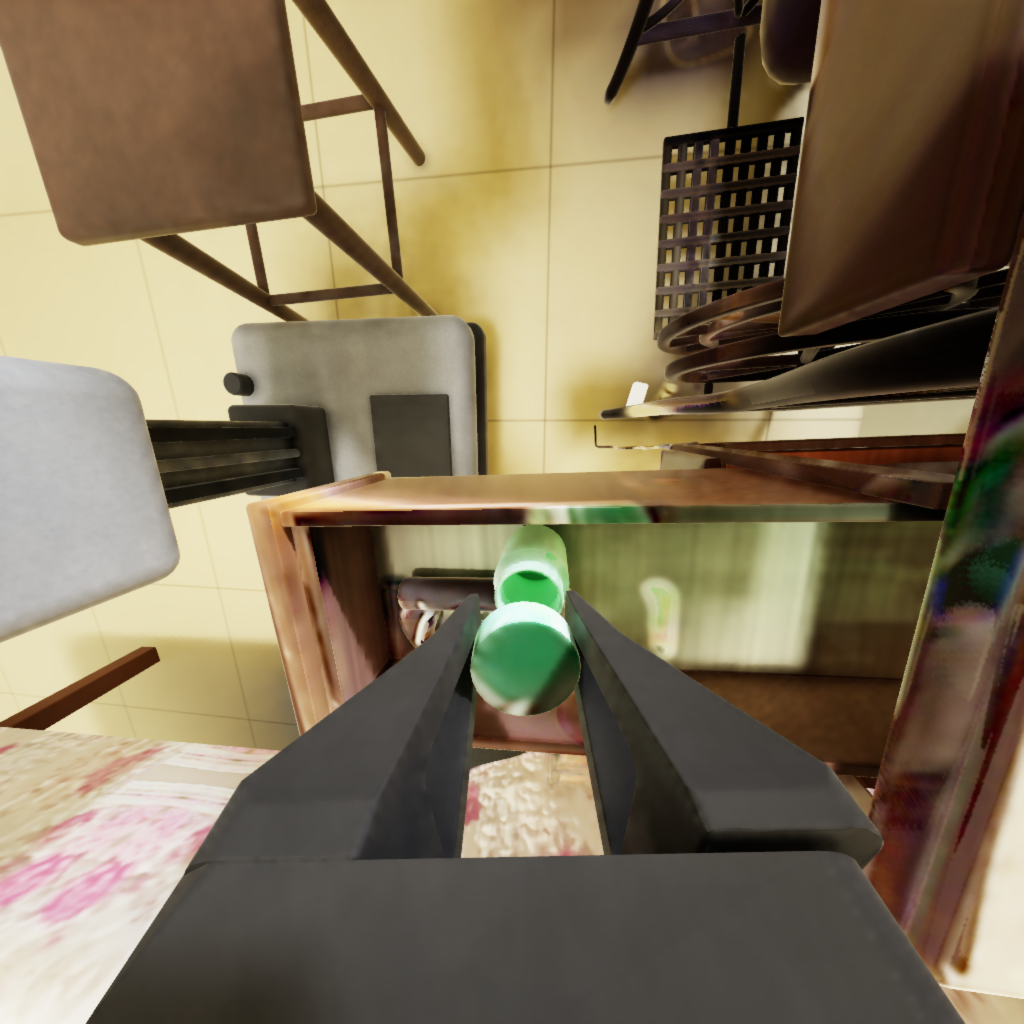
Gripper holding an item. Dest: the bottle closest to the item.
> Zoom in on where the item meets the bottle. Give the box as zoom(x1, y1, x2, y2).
zoom(420, 510, 650, 740)
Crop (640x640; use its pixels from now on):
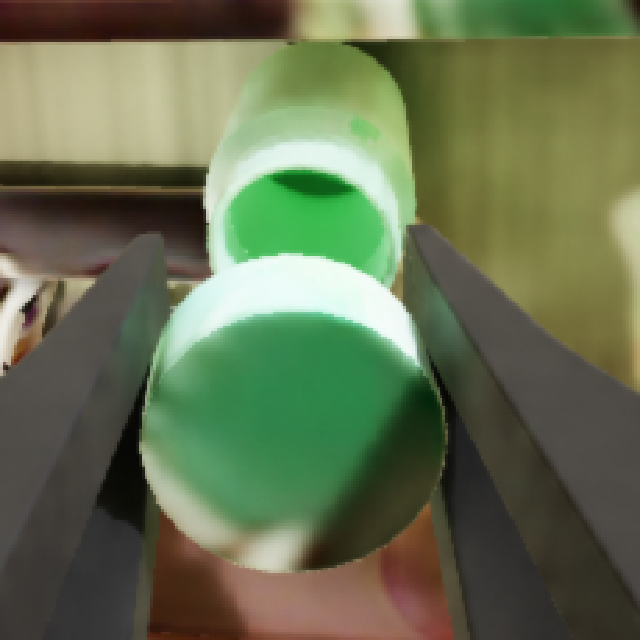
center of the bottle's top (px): (302, 250)
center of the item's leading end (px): (289, 377)
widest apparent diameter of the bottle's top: 197 px
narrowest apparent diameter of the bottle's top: 175 px
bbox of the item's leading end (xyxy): [153, 253, 427, 494]
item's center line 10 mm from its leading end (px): (293, 441)
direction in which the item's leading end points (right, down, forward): [0.00, -0.23, 0.97]
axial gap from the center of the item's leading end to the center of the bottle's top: 21 mm
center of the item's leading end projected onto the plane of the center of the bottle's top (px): (303, 273)
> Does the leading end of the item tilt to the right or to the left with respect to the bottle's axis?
left
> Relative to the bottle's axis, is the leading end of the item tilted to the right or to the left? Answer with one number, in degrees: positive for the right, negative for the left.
-7
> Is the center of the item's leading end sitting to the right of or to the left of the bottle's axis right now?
right
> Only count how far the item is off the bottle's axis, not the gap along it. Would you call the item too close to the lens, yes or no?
No
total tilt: 7 degrees
